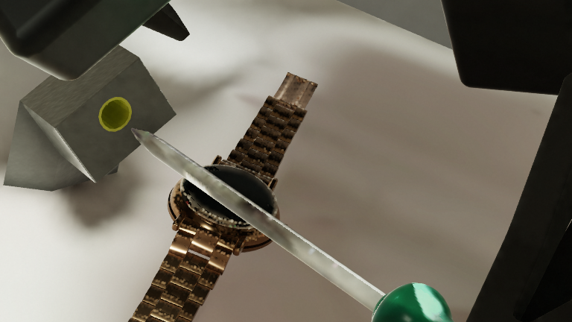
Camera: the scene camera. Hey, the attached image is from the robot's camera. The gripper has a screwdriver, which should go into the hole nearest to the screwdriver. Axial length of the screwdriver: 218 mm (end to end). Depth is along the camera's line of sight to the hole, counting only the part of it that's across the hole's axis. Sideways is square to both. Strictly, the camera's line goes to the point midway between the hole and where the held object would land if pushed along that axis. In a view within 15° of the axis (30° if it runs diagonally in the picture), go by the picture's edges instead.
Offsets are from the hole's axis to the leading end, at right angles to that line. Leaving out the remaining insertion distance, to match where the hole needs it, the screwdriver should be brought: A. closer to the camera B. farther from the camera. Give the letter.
B

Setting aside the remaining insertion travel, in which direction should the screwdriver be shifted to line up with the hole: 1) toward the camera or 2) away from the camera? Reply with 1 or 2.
2

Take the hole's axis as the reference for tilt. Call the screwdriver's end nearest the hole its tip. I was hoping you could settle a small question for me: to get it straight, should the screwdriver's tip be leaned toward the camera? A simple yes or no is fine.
No
